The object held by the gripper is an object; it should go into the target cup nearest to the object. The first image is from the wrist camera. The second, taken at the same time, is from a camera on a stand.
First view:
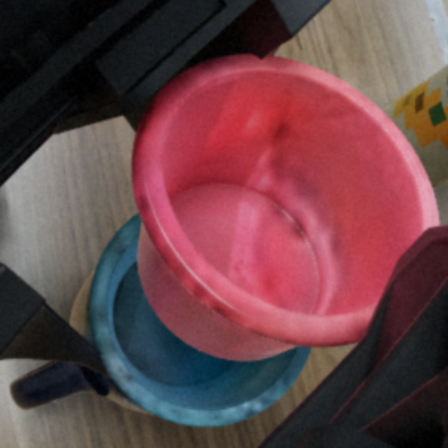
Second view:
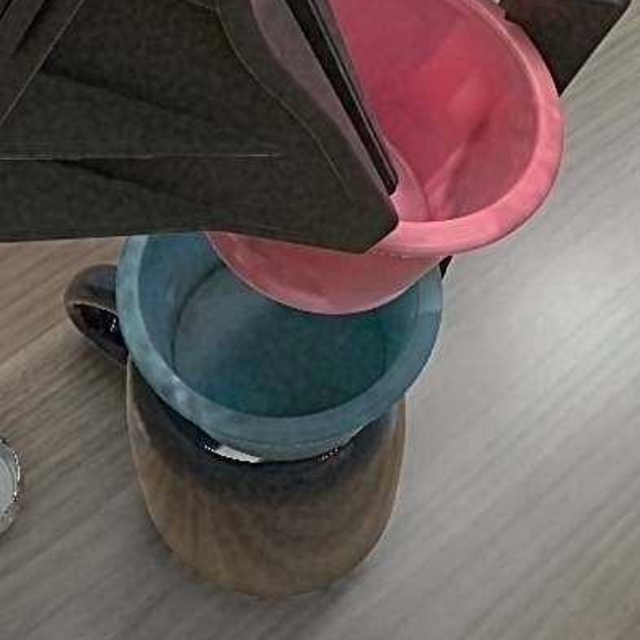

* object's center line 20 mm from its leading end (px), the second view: (341, 154)
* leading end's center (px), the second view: (312, 203)
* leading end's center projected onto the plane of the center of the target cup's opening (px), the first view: (206, 279)
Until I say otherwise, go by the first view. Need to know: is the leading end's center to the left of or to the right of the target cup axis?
left
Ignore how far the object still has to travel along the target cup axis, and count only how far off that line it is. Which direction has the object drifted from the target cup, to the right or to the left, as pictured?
It has drifted to the left.
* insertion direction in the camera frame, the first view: [-0.38, 0.23, 0.90]
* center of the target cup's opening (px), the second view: (276, 281)
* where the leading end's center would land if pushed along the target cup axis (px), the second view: (310, 261)
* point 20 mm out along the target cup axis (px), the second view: (275, 245)
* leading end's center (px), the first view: (232, 267)
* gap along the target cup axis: 30.9 mm
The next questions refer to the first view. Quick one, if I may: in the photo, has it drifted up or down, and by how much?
Up, 9.4 mm
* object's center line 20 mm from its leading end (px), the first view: (258, 234)
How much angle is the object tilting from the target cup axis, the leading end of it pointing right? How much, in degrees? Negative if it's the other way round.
-3
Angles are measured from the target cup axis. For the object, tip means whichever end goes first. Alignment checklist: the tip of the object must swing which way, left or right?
right
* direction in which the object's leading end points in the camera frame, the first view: [-0.41, 0.49, 0.77]
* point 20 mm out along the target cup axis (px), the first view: (225, 305)
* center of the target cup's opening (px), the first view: (208, 308)
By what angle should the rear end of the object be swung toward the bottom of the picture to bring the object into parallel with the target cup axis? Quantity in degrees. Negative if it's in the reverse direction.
17
